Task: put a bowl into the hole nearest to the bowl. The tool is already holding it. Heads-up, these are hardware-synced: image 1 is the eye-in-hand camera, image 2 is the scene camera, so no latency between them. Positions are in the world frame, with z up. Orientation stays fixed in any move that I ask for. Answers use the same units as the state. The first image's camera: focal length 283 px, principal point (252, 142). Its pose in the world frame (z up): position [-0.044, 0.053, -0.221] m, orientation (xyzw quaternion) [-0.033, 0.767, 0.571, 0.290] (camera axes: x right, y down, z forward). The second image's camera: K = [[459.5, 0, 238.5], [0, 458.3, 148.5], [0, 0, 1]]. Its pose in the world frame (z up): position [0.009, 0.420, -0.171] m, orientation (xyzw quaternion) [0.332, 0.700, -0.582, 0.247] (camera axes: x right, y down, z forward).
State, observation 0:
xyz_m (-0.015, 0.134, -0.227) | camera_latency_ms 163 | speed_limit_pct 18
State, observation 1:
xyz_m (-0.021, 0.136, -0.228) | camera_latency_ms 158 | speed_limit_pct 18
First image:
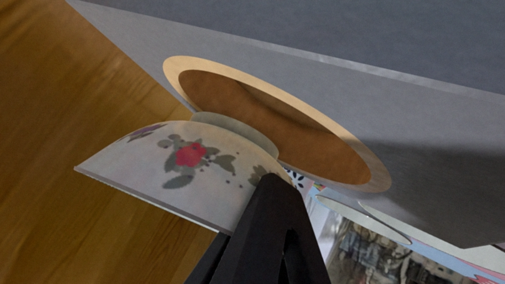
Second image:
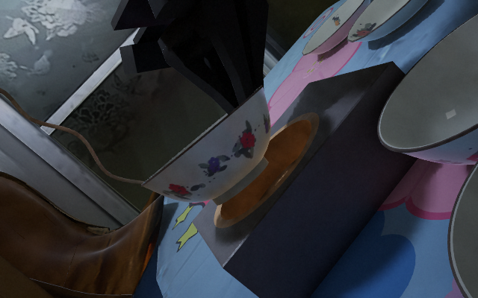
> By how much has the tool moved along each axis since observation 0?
(-0.006, 0.002, -0.001)
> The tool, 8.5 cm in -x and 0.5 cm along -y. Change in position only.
(-0.085, -0.005, 0.000)
